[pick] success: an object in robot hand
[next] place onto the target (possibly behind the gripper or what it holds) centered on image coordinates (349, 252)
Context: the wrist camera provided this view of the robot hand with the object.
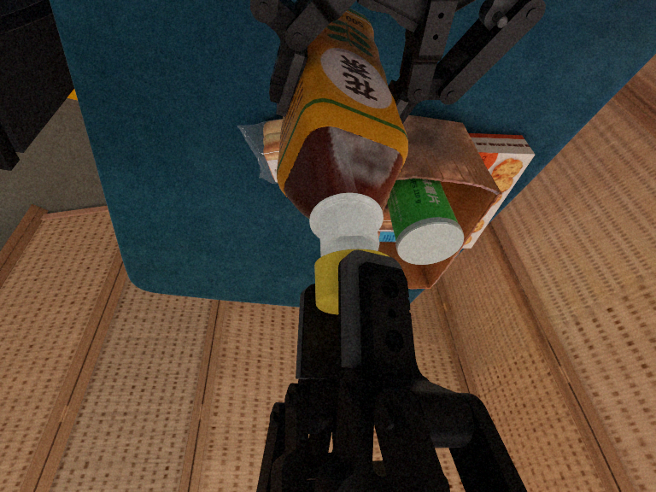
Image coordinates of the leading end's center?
(352, 264)
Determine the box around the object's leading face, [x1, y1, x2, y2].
[314, 248, 391, 277]
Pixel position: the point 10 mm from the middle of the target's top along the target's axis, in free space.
(352, 272)
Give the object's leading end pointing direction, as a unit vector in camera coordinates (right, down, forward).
[-0.03, -0.91, 0.42]
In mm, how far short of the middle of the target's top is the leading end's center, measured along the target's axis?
6.3 mm
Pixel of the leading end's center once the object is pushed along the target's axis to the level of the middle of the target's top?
(351, 251)
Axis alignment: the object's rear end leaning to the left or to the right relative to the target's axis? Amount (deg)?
Left, 3°
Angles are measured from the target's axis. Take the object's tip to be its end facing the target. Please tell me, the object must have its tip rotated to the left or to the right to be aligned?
To the left.
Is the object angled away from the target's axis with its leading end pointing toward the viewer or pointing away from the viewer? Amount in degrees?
Toward, 13°
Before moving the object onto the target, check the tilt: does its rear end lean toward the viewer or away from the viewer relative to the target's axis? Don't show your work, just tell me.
Away
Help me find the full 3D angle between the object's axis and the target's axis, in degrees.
13°
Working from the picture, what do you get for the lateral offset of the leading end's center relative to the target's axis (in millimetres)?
0.7 mm
